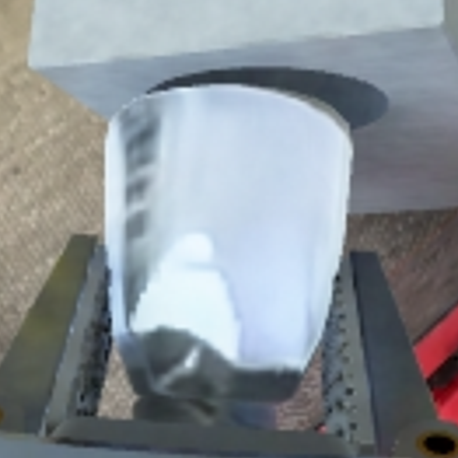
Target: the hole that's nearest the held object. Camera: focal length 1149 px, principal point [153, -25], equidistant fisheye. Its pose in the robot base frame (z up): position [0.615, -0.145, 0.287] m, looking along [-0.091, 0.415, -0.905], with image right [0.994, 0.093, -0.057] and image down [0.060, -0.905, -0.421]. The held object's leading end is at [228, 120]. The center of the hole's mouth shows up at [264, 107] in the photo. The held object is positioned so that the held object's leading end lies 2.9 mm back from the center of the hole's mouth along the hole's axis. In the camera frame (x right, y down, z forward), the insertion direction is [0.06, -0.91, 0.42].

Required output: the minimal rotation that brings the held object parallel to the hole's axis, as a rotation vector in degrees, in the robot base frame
[1, 0, 0]

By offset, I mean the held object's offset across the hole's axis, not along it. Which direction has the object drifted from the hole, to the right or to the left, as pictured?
It has drifted to the left.

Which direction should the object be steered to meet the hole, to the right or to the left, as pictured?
It should be steered to the right.

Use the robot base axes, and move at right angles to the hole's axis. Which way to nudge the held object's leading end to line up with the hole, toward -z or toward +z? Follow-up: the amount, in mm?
0.7 mm -z

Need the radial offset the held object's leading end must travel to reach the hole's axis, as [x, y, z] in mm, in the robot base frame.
[6.3, 0.2, -0.7]

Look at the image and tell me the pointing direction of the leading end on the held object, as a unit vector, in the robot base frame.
[-0.03, 1.00, -0.01]

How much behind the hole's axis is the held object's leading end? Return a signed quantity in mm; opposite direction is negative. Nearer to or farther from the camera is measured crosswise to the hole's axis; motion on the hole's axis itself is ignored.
-0.7

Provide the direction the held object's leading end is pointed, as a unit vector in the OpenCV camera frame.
[0.06, -0.90, 0.43]

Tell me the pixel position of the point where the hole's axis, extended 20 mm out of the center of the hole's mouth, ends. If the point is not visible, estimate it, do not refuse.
[261, 215]

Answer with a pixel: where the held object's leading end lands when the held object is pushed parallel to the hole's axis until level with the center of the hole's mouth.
[229, 104]

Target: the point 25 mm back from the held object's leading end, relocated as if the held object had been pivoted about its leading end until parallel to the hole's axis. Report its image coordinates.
[222, 258]
